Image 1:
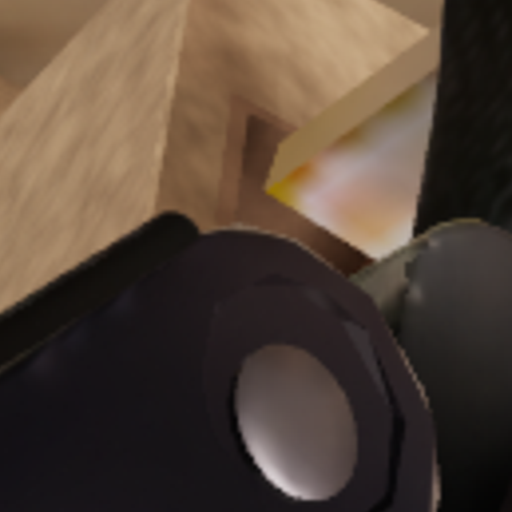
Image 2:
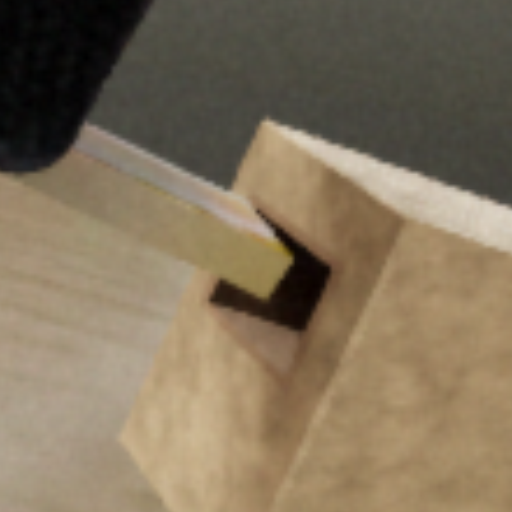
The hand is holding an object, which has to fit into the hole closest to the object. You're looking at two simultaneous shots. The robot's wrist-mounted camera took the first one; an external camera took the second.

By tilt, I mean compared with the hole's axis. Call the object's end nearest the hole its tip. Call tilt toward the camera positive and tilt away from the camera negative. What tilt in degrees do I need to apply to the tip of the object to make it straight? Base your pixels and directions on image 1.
+3°
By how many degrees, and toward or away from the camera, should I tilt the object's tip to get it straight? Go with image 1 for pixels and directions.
3 degrees, toward the camera.
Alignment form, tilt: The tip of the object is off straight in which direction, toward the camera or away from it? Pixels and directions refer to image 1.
The tip is off straight by 3° away from the camera.
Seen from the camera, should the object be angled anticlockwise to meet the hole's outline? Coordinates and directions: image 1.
Yes
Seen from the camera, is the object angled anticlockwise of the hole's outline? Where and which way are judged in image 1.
No
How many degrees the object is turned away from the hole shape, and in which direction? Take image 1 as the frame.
9° clockwise
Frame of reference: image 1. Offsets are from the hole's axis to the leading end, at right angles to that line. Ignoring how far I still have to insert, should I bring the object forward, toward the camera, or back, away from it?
I should bring it back.
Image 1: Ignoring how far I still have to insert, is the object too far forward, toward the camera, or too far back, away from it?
It's too far forward.
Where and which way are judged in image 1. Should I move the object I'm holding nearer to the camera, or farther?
I should move it farther.
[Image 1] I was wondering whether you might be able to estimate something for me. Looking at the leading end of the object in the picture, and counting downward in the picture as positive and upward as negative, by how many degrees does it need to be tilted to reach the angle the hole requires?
+5°
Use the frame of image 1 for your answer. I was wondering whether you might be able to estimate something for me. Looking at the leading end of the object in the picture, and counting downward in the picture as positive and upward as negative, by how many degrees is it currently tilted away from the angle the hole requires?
-5°
